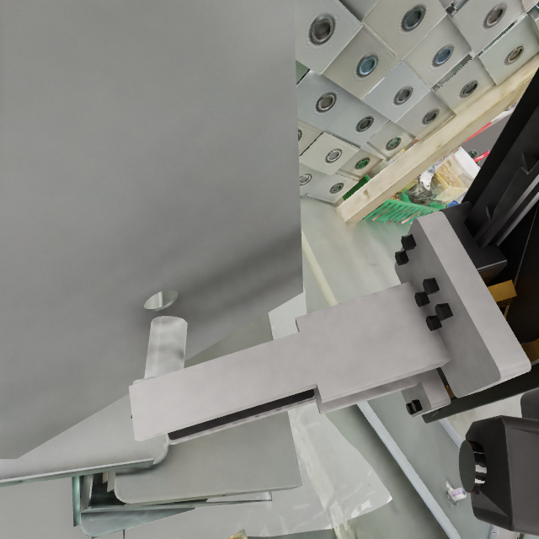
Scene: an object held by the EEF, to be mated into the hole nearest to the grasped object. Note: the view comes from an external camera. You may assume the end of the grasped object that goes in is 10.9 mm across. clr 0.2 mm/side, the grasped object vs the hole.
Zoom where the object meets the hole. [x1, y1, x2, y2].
[110, 260, 230, 380]
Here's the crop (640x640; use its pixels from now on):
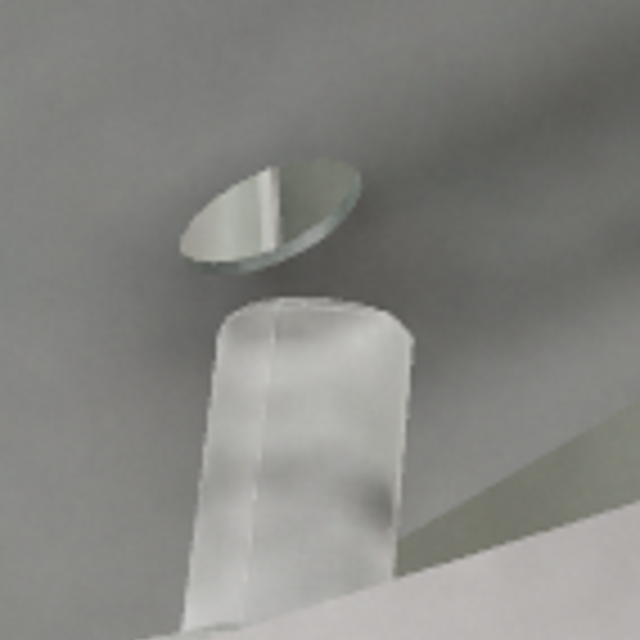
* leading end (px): [318, 325]
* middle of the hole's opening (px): [271, 216]
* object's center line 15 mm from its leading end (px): [291, 584]
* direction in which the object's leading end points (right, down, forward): [-0.01, -0.90, 0.44]
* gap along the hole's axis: 8.0 mm
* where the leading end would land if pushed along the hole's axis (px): [265, 217]
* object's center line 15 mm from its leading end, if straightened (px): [425, 545]
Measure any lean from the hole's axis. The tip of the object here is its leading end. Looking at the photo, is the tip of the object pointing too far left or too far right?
It's pointing too far right.
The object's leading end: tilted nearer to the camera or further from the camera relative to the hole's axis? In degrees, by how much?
nearer, 4.1°
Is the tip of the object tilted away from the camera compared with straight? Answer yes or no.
no
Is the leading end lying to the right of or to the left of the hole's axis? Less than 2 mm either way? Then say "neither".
neither
